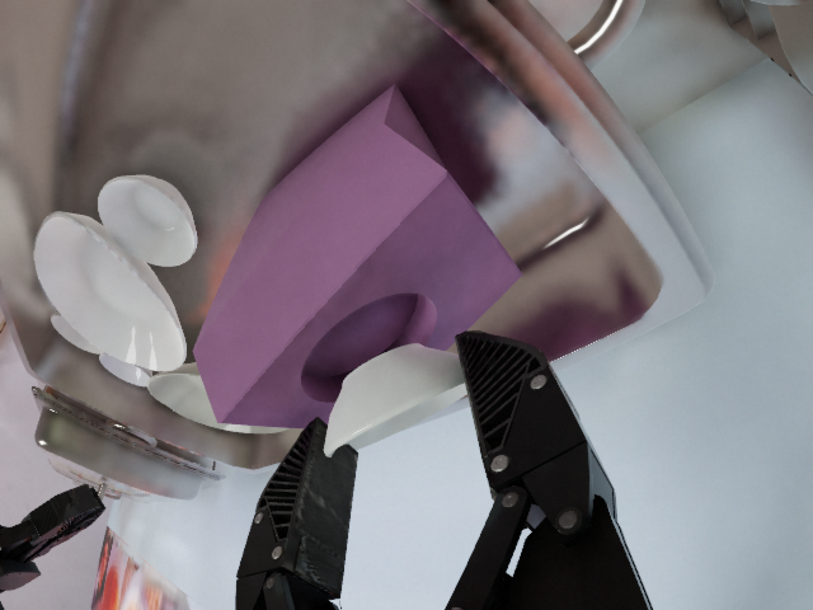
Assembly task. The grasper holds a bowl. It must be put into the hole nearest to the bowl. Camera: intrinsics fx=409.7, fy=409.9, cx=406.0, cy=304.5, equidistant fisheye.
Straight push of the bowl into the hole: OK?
Not yet. Swing the bowl's tail end 8 degrees right and 13 degrees to the near side, pivoting on its leading end. Move the bowl 3 mm to the near side. Then guide it straight in.

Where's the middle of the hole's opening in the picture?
[372, 352]

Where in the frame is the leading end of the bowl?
[382, 366]

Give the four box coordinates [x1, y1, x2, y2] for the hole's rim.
[301, 293, 436, 402]

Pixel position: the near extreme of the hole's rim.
[346, 315]

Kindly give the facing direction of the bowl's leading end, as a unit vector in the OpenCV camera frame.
[-0.45, -0.83, 0.33]

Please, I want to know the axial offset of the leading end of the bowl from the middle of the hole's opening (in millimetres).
6 mm

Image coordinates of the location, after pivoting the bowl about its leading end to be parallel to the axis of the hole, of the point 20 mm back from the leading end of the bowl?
[410, 404]

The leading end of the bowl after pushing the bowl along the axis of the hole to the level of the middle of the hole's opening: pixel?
[375, 355]

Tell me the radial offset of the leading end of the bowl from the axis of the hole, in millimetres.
3 mm
